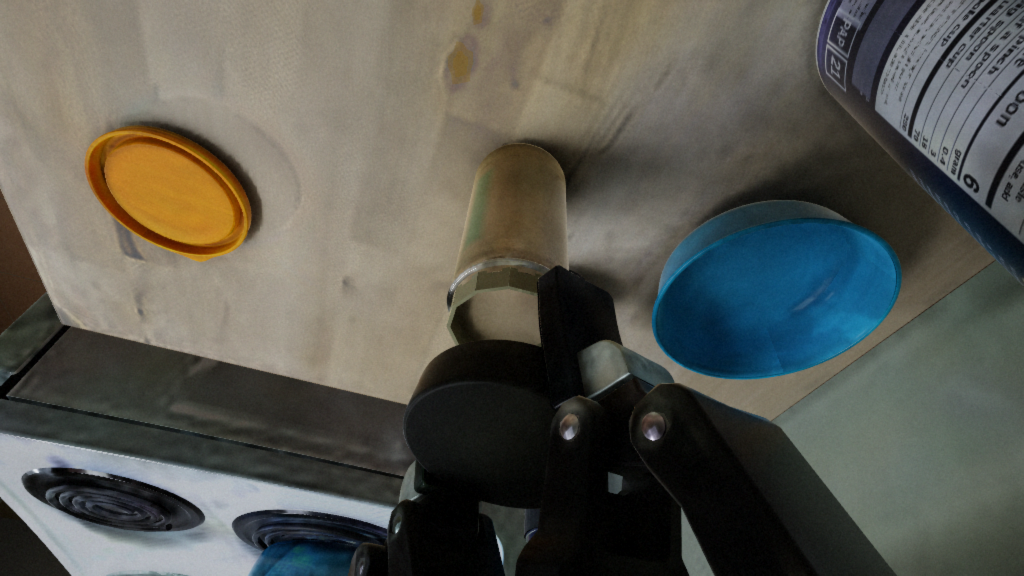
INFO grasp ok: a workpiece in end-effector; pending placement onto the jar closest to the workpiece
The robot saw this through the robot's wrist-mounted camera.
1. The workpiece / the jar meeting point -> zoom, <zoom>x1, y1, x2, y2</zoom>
<zoom>320, 70, 750, 500</zoom>
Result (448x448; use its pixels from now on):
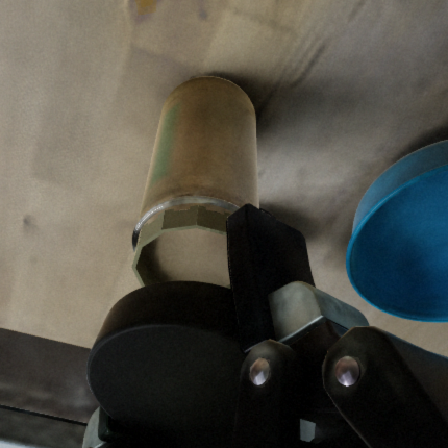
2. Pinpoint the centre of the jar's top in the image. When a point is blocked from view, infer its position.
[194, 271]
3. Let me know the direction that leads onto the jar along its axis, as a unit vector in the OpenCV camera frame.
[0.06, -0.69, 0.72]
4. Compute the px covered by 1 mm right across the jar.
2.9
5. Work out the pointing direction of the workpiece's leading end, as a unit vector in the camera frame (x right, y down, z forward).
[0.20, -0.60, 0.78]
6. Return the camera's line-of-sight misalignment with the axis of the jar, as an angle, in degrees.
48.9°
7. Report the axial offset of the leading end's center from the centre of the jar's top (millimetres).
48 mm
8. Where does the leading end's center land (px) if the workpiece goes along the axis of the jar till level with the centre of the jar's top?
[209, 222]
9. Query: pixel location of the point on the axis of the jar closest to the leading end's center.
[183, 399]
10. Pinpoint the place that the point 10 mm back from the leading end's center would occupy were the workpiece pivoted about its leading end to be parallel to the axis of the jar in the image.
[197, 390]
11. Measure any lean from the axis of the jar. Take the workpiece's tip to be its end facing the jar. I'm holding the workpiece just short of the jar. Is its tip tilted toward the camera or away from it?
Away from the camera.
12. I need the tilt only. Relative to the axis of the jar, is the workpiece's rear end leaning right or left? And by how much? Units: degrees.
left, 8.4°
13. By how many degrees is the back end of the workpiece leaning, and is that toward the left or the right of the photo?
8.4°, toward the left.
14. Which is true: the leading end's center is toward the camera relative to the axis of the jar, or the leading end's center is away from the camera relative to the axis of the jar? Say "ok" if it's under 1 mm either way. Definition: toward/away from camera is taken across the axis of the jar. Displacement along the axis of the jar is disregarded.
toward
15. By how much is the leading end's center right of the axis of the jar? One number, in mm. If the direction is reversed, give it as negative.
+3
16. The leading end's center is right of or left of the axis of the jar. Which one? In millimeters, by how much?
right, 3 mm
